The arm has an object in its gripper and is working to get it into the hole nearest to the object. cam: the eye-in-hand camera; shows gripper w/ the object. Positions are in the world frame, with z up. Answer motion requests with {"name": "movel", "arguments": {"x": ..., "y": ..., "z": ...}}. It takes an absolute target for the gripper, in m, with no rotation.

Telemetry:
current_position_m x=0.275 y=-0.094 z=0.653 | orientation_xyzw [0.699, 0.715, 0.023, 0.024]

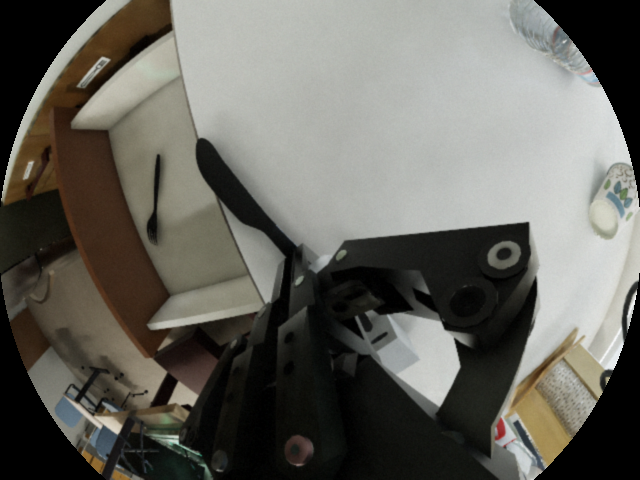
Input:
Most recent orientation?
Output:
[0.699, 0.715, 0.023, 0.024]
